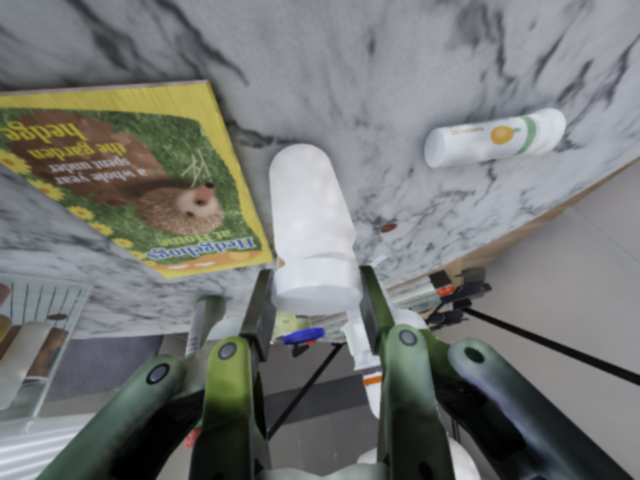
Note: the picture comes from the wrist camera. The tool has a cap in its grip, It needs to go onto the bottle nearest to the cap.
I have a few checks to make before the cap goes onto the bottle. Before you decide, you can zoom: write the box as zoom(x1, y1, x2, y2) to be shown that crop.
zoom(200, 200, 380, 380)
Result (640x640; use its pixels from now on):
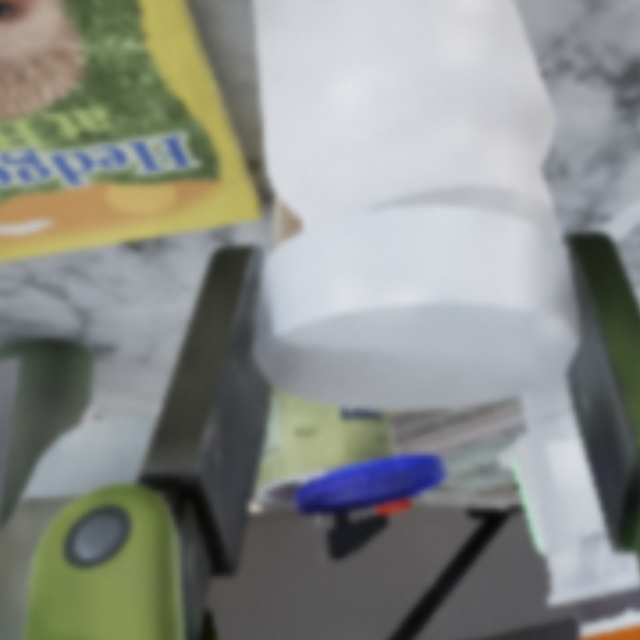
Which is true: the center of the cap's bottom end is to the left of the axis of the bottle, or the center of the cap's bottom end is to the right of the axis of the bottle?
Left
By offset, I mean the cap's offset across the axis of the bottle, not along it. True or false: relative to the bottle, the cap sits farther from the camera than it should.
False
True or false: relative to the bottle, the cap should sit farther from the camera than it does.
True
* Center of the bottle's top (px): [434, 254]
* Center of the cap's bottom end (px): [417, 282]
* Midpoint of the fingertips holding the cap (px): [416, 274]
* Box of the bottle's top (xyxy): [307, 186, 558, 307]
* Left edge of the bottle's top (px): [309, 281]
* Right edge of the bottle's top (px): [558, 228]
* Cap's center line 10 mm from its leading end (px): [420, 346]
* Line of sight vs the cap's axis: 66 deg
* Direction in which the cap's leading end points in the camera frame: [-0.05, -0.82, 0.57]
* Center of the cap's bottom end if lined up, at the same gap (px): [442, 289]
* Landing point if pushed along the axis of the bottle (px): [410, 246]
